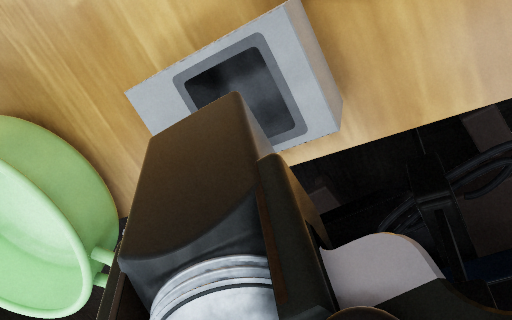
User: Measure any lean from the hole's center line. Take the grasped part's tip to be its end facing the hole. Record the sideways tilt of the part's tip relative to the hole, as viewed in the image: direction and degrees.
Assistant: Left, 23°
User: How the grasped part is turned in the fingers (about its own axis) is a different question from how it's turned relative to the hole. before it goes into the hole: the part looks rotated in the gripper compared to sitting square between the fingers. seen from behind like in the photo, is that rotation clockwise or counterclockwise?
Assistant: clockwise
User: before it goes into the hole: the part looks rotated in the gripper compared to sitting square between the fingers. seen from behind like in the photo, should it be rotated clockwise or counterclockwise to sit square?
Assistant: counterclockwise
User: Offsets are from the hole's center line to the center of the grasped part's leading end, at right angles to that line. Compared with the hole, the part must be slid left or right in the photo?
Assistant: Left
